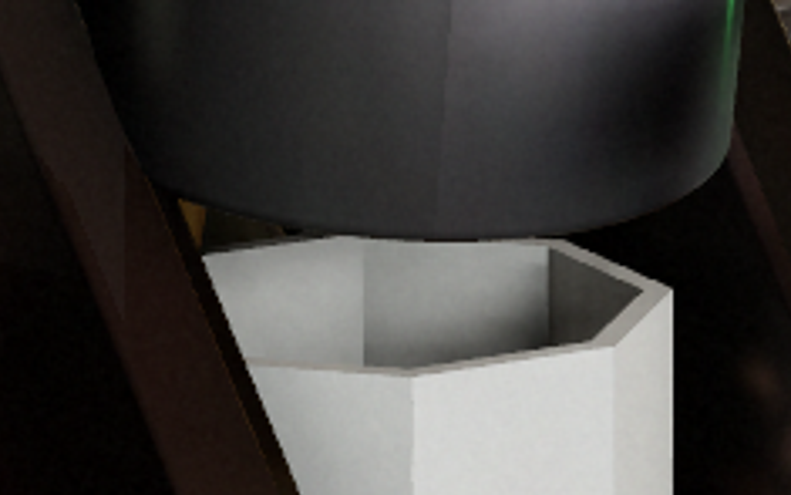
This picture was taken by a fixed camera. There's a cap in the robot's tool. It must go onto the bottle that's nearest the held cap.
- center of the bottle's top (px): (384, 297)
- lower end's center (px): (395, 123)
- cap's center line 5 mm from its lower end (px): (401, 32)
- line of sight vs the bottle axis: 75°
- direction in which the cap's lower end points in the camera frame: [-0.07, 0.90, 0.42]
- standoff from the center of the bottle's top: 9 mm
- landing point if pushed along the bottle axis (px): (397, 299)
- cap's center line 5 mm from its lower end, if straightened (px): (394, 29)

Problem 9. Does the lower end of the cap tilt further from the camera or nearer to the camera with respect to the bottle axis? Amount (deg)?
6° further

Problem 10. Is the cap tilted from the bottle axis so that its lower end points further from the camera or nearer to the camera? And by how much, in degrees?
6° further

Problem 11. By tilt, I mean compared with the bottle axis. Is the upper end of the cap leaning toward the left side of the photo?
No

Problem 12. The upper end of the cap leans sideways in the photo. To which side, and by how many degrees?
Right, 4°
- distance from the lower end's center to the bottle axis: 1 mm
